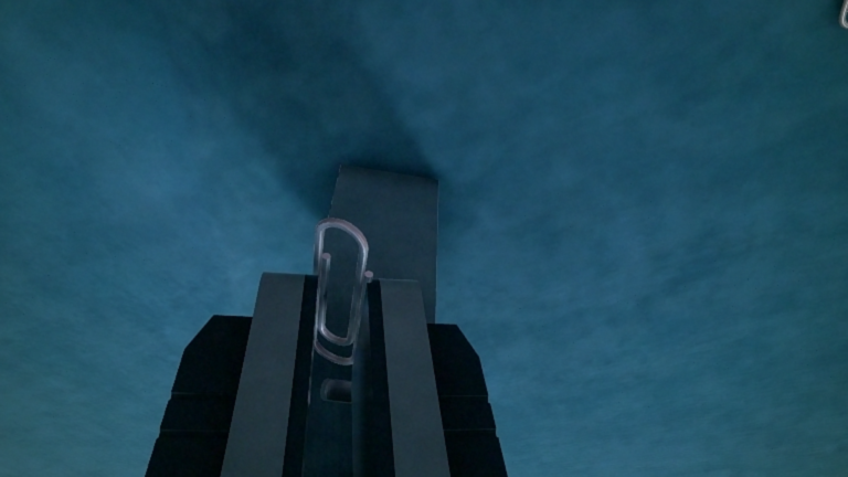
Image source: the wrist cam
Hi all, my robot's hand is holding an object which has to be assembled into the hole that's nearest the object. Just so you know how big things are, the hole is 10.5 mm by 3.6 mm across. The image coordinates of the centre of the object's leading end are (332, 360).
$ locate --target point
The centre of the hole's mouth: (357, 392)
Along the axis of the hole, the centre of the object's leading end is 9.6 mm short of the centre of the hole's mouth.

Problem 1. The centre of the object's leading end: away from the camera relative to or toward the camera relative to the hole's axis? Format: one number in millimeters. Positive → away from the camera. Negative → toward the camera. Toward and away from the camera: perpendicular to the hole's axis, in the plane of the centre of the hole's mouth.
0

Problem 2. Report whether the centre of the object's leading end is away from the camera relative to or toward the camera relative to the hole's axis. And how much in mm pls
0 mm

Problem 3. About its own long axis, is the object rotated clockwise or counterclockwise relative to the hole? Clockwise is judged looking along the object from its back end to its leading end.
Clockwise

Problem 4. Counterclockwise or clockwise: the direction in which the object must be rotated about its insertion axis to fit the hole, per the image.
counterclockwise

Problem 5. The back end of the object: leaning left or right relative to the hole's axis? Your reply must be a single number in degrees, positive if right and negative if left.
0

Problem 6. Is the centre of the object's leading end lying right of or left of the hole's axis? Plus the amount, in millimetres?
Left, 5 mm

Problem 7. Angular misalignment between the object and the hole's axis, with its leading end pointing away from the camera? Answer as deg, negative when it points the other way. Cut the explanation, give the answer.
-1

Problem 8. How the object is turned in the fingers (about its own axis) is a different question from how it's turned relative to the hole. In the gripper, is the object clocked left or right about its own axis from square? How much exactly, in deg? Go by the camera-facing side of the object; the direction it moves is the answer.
Left, 27 deg
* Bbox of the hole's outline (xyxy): [324, 380, 389, 405]
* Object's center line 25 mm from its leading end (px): (344, 242)
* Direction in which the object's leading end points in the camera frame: [-0.17, 0.71, 0.68]
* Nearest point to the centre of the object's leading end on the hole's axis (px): (363, 361)
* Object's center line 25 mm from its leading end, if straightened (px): (344, 244)
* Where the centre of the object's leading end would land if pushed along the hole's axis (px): (329, 391)
